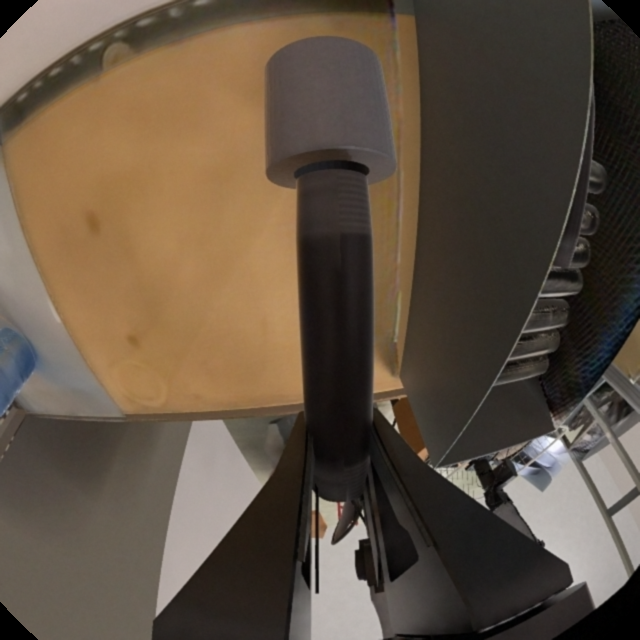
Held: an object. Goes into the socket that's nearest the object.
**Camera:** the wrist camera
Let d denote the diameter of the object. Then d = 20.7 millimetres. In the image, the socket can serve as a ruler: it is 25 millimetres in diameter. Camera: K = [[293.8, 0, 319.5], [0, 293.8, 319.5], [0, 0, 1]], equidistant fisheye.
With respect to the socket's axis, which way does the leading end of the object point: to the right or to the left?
right
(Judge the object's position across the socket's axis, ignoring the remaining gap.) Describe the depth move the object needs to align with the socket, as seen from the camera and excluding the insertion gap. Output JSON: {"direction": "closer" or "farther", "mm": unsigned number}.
{"direction": "farther", "mm": 15.8}
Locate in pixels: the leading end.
(332, 180)
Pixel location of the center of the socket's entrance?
(331, 173)
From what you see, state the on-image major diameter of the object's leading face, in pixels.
71 px
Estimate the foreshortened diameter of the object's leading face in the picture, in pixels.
20 px
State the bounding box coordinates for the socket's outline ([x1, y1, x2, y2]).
[294, 160, 369, 184]
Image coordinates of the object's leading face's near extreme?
(331, 169)
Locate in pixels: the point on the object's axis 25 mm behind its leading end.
(335, 269)
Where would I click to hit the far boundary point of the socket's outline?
(332, 184)
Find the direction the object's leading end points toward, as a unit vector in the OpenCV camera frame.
[-0.04, -0.98, -0.18]
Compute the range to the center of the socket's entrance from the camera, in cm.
10.1 cm
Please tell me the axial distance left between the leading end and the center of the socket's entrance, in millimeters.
7.4 mm
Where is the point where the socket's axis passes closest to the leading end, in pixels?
(333, 194)
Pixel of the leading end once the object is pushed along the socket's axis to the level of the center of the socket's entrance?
(330, 156)
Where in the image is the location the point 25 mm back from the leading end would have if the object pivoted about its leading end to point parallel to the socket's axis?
(337, 269)
